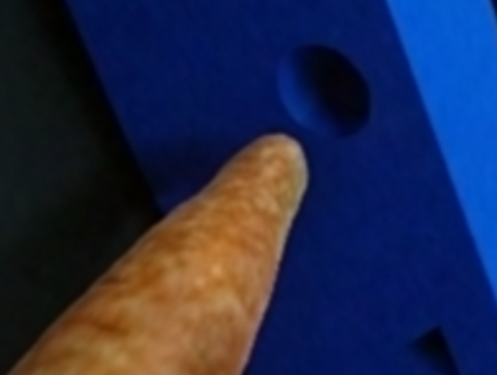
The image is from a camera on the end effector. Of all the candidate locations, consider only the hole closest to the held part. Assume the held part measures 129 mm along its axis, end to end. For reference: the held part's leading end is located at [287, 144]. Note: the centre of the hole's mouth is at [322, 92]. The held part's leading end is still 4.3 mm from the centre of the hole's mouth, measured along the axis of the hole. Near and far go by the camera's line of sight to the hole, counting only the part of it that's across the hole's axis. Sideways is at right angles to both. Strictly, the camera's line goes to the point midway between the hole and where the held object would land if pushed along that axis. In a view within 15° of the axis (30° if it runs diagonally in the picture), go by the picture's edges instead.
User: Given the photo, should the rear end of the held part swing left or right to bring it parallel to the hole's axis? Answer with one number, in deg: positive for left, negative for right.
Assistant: 9
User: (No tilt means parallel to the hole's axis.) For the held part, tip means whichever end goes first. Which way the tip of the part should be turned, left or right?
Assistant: It should be turned to the right.
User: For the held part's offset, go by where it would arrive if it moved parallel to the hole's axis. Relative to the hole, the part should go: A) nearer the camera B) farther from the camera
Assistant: A
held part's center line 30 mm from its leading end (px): [183, 312]
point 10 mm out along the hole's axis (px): [282, 131]
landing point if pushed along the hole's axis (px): [304, 128]
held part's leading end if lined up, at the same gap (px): [306, 108]
